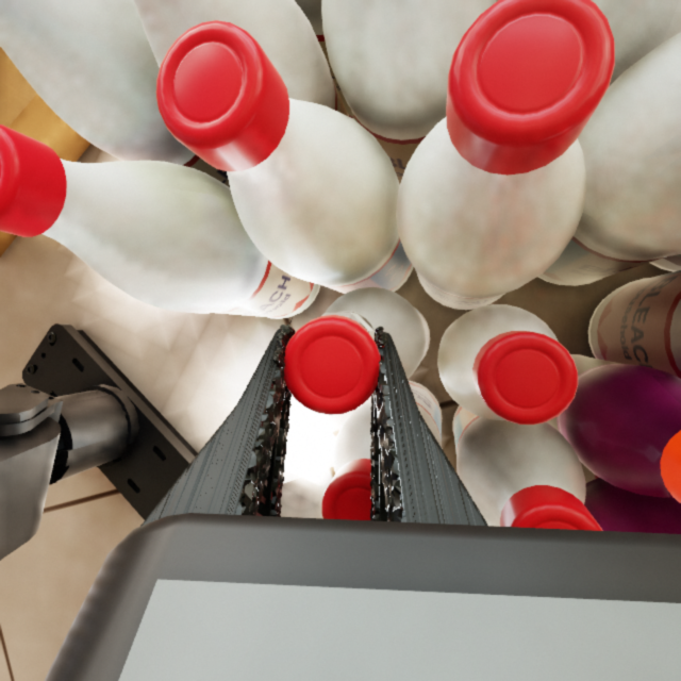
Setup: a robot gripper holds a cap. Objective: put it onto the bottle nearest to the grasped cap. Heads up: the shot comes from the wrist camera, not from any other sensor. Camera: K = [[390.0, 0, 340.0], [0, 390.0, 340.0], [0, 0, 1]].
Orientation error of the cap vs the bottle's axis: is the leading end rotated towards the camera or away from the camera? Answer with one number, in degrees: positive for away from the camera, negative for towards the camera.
13.4

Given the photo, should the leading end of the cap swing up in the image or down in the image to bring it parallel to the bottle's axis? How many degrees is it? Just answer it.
Down, 6.4°

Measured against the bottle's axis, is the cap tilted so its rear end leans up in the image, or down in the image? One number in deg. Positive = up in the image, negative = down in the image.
-6.4

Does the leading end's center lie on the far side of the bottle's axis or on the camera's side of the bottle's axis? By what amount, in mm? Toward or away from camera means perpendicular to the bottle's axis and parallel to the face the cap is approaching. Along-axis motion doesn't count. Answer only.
0 mm
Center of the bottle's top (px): [337, 344]
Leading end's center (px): [332, 360]
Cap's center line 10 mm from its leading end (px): [331, 365]
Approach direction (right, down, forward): [0.25, -0.02, 0.97]
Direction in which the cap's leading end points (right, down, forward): [0.00, -0.09, 1.00]
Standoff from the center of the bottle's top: 11 mm
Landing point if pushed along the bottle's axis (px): [341, 358]
